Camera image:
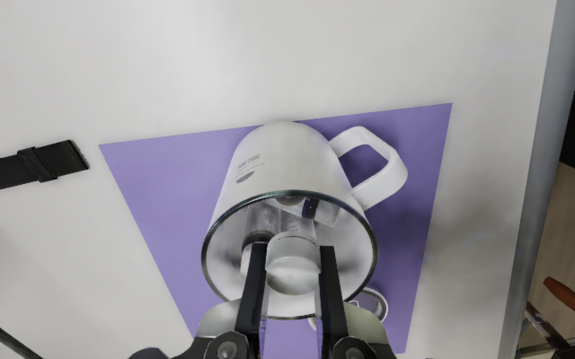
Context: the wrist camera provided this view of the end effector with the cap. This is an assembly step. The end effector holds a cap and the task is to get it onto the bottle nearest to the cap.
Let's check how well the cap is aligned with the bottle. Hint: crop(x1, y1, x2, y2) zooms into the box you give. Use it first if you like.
crop(190, 160, 340, 310)
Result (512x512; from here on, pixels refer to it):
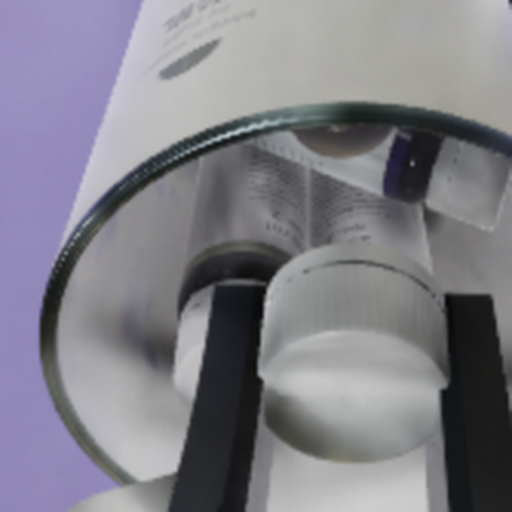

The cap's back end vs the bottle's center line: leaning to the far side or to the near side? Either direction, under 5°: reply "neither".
neither

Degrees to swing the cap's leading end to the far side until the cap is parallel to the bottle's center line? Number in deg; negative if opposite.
0

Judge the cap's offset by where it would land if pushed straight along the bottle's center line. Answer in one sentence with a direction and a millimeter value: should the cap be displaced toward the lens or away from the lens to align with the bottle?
It should be displaced 7 mm toward the lens.

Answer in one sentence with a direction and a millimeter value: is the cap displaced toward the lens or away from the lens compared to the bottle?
It is displaced 7 mm away from the lens.

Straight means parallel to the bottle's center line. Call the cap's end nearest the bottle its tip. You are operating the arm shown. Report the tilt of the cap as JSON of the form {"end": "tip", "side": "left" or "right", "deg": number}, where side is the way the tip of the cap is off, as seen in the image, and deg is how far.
{"end": "tip", "side": "right", "deg": 4}
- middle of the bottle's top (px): [342, 113]
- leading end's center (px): [354, 310]
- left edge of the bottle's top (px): [287, 118]
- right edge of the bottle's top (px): [397, 109]
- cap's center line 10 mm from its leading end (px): [353, 376]
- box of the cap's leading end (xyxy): [263, 240, 444, 373]
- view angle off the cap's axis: 45°
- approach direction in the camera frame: [-0.04, -0.49, 0.87]
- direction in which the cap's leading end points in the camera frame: [0.03, -0.50, 0.87]
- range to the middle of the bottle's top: 13.4 cm
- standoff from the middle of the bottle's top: 33 mm
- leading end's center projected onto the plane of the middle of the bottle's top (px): [342, 153]
